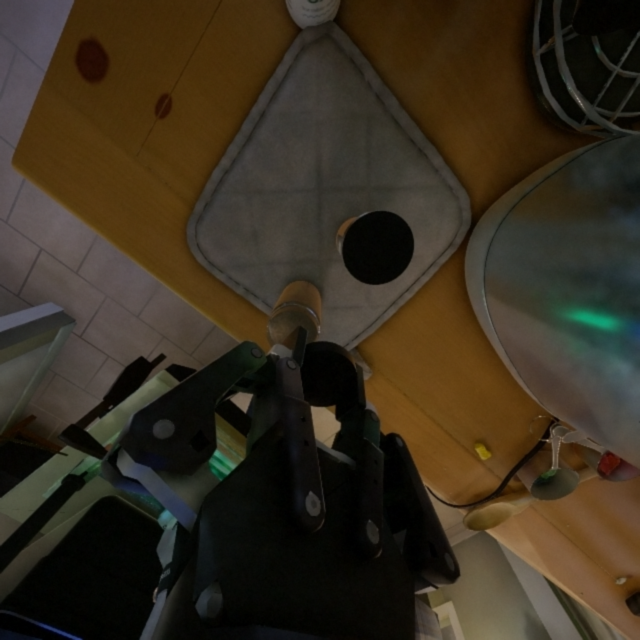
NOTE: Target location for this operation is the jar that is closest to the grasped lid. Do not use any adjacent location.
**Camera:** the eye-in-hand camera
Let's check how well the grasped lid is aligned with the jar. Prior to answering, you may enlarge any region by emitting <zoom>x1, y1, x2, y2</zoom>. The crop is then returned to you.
<zoom>240, 270, 440, 470</zoom>
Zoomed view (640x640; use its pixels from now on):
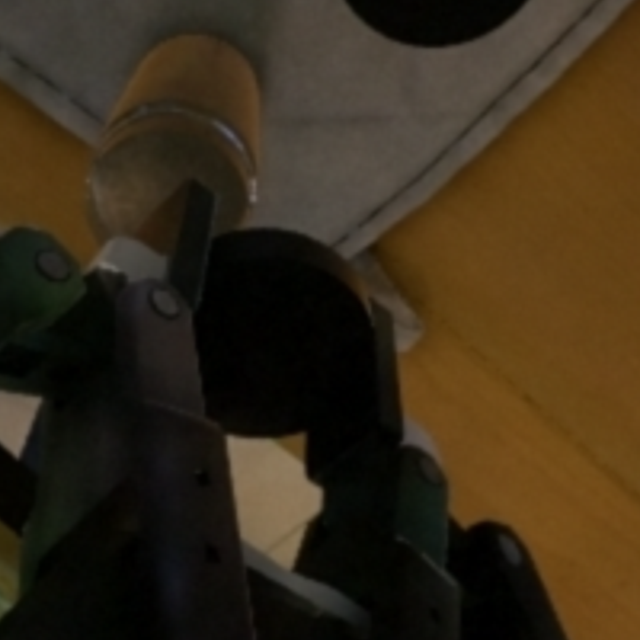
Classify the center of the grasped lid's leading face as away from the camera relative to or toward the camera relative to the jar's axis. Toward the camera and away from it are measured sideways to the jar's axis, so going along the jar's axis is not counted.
Away
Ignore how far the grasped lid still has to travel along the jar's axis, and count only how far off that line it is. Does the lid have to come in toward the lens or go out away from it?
in
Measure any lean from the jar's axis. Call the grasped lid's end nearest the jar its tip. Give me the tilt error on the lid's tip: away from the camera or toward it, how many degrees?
Toward the camera, 4°
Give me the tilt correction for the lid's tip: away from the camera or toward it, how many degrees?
Away from the camera, 4°
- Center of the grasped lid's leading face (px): (262, 320)
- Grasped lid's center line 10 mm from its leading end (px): (263, 352)
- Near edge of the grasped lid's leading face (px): (276, 227)
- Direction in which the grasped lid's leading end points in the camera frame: [-0.02, -0.42, 0.91]
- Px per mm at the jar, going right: 4.7
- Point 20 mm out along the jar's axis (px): (155, 251)
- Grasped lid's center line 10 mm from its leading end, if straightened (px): (262, 349)
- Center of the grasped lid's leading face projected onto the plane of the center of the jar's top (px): (261, 276)
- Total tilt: 4°
